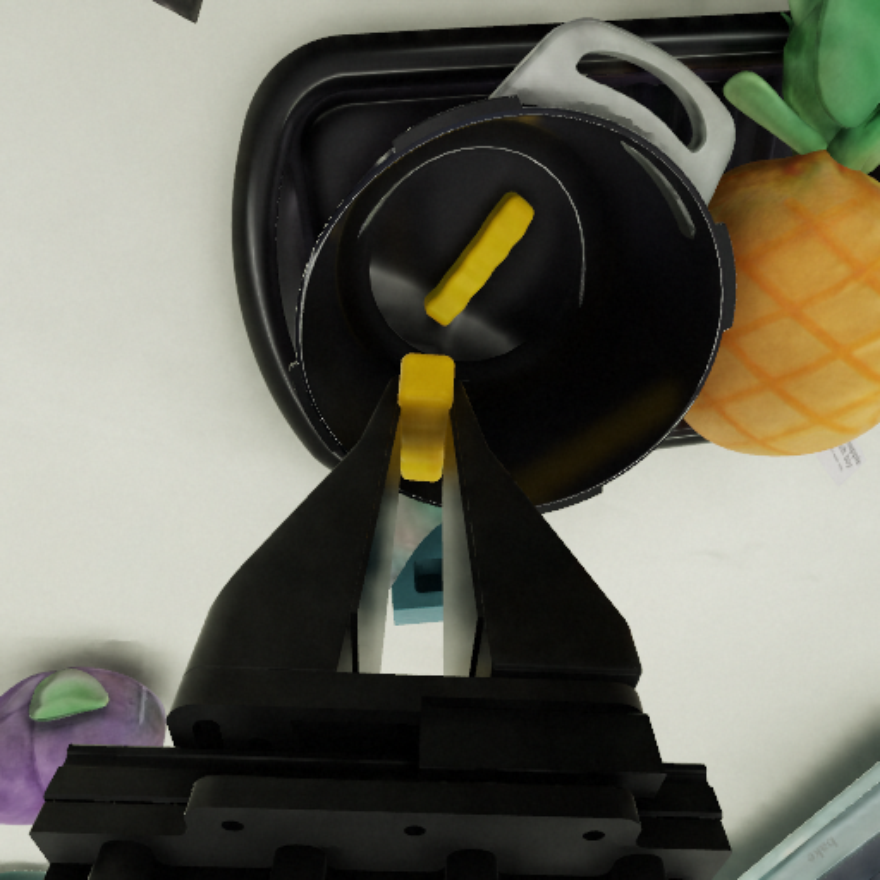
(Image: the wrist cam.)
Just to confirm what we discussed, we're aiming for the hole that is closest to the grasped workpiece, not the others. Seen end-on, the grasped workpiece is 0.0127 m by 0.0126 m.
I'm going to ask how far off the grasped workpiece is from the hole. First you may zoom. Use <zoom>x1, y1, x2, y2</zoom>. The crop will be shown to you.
<zoom>260, 360, 550, 650</zoom>
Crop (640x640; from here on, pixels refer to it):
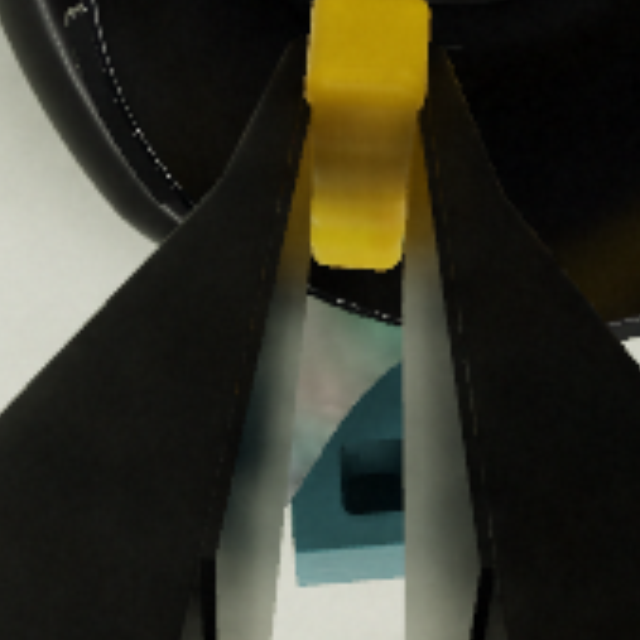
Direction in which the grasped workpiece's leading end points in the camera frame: [-0.05, 0.40, 0.92]
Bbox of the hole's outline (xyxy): [337, 437, 417, 516]
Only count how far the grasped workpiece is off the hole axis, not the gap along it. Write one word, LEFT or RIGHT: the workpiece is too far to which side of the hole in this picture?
LEFT
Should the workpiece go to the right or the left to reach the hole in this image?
The right
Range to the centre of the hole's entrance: 25.7 cm
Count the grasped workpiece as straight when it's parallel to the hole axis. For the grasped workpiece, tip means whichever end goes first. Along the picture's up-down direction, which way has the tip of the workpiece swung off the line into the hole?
Upward
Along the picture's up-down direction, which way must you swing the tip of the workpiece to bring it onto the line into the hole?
Downward
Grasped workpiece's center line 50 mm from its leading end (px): [365, 49]
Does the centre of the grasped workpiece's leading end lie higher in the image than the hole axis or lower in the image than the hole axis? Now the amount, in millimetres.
Higher, 12 mm
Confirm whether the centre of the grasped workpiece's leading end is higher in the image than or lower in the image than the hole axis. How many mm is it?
Higher, 12 mm
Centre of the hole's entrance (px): [377, 476]
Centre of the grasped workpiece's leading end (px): [356, 231]
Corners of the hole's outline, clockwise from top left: [337, 442], [409, 437], [417, 509], [343, 516]
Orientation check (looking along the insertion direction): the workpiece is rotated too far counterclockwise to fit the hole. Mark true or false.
False
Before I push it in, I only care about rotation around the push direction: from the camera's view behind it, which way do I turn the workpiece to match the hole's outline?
Counterclockwise
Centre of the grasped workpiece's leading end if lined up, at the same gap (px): [404, 314]
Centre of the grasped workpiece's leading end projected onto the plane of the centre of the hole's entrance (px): [344, 414]
